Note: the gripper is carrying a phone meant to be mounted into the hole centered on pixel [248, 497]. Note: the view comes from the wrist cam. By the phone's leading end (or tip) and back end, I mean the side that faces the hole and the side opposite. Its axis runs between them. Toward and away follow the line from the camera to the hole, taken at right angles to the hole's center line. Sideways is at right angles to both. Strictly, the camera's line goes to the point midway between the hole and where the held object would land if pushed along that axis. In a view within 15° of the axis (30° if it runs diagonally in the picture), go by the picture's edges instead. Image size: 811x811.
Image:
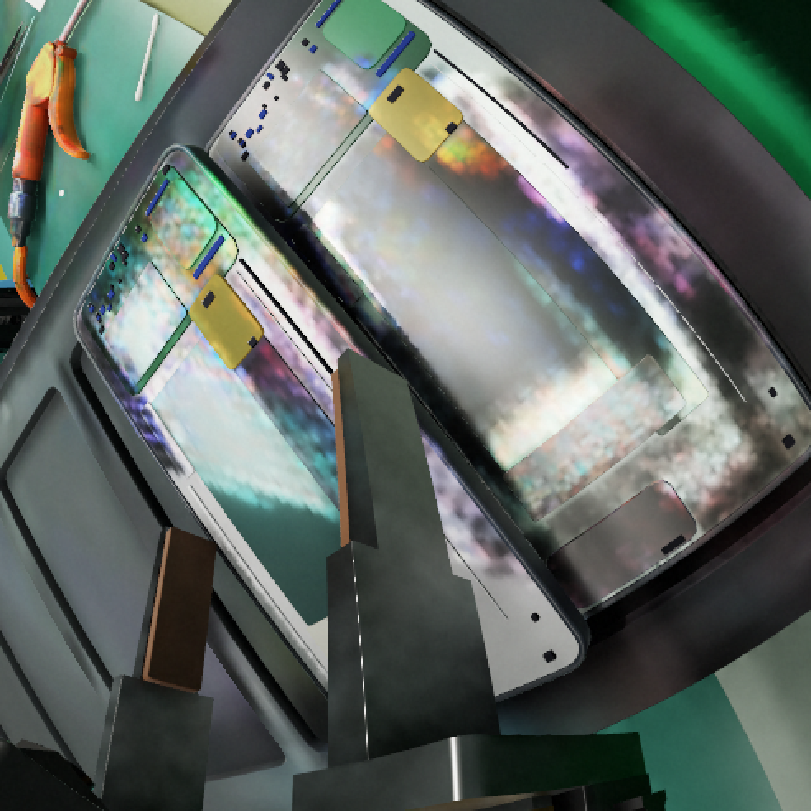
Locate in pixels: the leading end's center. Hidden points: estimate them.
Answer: [292, 457]

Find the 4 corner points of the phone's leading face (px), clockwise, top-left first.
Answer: [192, 133], [604, 641], [374, 731], [83, 319]

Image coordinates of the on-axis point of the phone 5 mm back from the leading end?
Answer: [281, 463]

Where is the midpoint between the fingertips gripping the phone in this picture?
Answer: [264, 474]

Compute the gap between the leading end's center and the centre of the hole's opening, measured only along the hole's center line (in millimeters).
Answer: 9.3 mm

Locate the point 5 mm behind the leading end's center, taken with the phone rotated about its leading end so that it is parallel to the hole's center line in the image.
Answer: [282, 462]

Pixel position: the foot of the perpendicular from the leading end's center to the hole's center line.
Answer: [229, 506]

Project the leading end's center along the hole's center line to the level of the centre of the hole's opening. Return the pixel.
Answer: [311, 449]

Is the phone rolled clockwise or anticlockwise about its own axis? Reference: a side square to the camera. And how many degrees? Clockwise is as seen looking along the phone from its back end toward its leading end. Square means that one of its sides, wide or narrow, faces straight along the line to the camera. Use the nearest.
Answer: Anticlockwise, 9.5°

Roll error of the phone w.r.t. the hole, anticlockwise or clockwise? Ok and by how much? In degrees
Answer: Clockwise, 0.2°

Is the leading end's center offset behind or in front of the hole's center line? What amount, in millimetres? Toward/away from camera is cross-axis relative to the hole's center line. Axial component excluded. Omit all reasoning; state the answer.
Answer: In front, 28.2 mm

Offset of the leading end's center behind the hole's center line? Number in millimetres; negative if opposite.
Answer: -28.2

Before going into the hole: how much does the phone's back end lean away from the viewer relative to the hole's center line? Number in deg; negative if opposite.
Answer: 4.0
